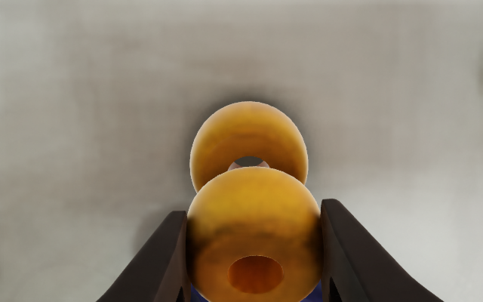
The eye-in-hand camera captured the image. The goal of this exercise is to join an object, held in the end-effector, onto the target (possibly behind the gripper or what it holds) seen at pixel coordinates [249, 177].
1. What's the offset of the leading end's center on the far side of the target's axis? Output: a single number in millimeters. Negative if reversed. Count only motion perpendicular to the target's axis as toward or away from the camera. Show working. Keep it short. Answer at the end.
Leading end at (253, 209), target at (249, 177)
Gap along the axis ≈ 10.5 mm
Pushed straight on, it lands at (252, 188)
Its miss has a component of 11.1 px away from the camera
Scale that way ≈ 3.92 px/mm
Offset = 11.1 / 3.92 = 2.8 mm
Answer: 2.8
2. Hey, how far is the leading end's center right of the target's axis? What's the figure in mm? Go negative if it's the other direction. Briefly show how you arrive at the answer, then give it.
Leading end at (253, 209), target at (249, 177)
Gap along the axis ≈ 10.5 mm
Pushed straight on, it lands at (252, 188)
Its miss has a component of 2.5 px right
Scale that way ≈ 4.32 px/mm
Offset = 2.5 / 4.32 = 0.6 mm
Answer: 0.6
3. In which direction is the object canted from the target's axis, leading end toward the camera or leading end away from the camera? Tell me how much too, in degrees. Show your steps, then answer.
Leading end at (253, 209)
10 mm back along its center line: (254, 243)
If it were straight, that would be at (254, 233)
The difference has a component of 10.7 px away from the camera
At about 4.36 px/mm, that's 10.7 / 4.36 = 2.5 mm
Its tail end leans asin(2.5 / 10) = 14° that way, so its leading end points toward the camera
Answer: Toward, 14°
